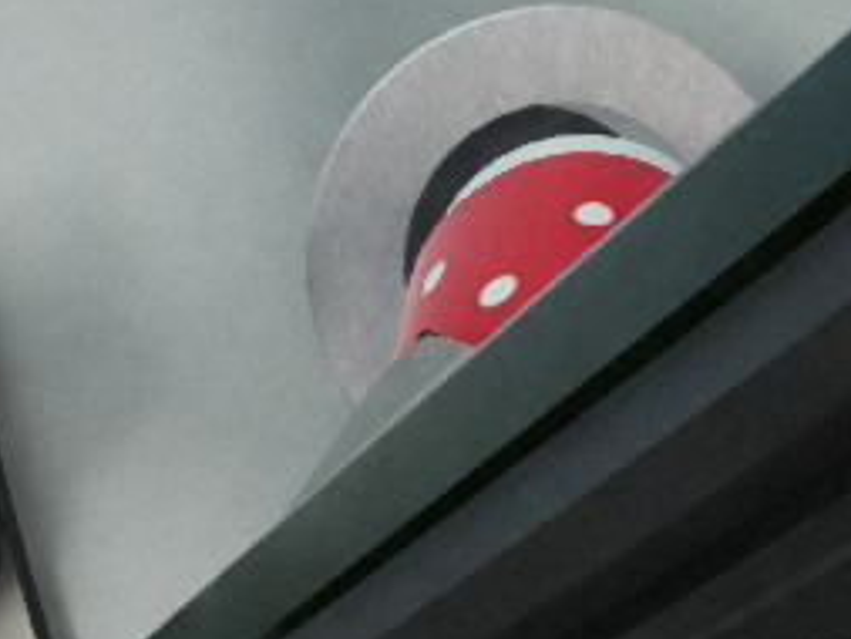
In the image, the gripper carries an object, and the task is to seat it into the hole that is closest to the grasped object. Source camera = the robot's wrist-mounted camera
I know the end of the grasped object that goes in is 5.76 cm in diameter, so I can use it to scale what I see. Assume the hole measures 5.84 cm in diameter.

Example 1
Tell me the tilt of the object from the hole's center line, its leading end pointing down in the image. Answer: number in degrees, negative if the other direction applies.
-25
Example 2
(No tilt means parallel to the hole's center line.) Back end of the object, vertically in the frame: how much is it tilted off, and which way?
25°, down
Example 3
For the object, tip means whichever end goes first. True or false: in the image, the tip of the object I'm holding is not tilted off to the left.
True
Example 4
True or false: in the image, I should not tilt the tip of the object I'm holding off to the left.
False
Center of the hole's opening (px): (565, 263)
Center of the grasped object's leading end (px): (584, 272)
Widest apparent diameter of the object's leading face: 300 px
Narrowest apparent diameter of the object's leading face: 256 px
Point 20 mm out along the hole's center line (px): (585, 276)
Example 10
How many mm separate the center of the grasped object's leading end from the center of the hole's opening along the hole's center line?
Hard to tell from nearly end-on: about 11 to 35 mm. A look from the side would settle it.
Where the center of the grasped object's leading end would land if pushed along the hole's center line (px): (570, 263)
